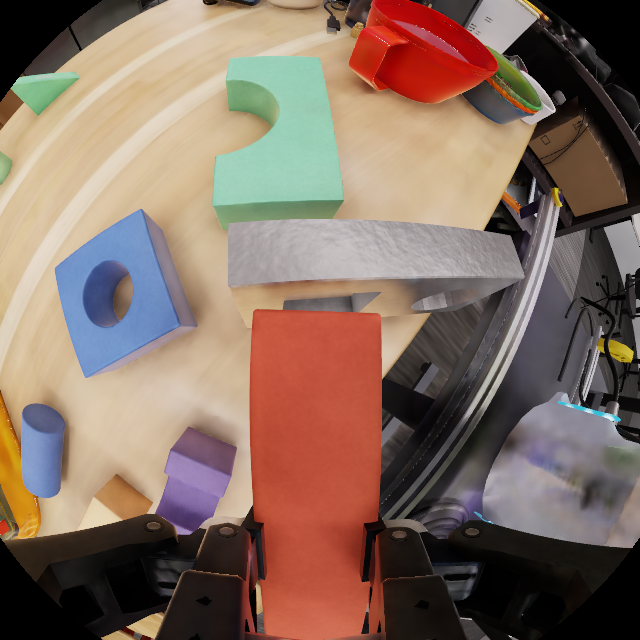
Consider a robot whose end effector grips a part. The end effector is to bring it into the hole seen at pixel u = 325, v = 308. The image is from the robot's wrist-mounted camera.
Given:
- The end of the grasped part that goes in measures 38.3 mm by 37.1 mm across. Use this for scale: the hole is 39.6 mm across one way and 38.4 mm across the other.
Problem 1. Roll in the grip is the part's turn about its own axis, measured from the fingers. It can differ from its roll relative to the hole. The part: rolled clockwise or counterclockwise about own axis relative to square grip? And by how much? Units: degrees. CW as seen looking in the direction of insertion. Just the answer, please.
1° clockwise

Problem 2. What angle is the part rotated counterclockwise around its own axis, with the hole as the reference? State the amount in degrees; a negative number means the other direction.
8

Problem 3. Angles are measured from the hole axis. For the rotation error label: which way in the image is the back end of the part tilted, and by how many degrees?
Left, 8°

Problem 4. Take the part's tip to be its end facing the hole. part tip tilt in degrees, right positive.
8

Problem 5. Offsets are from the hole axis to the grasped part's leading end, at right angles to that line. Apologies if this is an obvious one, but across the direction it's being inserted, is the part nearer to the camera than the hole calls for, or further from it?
nearer

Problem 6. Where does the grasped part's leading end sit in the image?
(316, 322)

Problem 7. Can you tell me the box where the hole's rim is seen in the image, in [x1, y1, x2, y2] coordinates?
[280, 291, 382, 322]

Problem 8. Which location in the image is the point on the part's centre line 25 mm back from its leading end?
(314, 395)

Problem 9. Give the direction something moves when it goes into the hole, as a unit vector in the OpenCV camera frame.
[-0.12, -0.97, 0.21]

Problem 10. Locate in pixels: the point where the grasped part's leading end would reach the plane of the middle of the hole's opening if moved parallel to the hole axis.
(312, 293)

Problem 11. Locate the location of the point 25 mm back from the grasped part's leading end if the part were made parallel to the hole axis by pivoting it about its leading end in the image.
(325, 395)
